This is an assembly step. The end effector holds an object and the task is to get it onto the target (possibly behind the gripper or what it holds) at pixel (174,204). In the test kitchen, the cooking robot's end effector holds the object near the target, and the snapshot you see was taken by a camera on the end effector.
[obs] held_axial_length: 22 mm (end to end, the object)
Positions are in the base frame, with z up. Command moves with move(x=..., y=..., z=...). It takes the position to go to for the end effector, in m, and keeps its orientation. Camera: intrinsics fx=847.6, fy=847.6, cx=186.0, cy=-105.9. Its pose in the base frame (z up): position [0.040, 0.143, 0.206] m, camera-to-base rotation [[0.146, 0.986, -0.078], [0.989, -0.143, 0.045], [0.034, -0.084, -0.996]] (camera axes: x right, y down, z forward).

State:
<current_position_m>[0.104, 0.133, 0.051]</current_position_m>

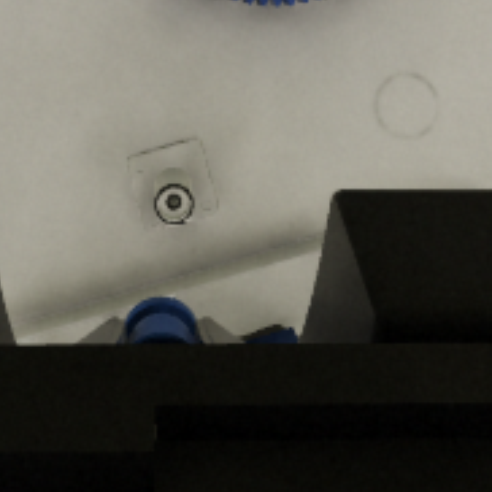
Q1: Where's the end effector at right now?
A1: [0.104, 0.133, 0.051]

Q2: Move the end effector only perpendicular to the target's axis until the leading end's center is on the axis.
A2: move(x=0.087, y=0.138, z=0.051)

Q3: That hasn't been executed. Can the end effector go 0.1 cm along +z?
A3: move(x=0.104, y=0.133, z=0.052)
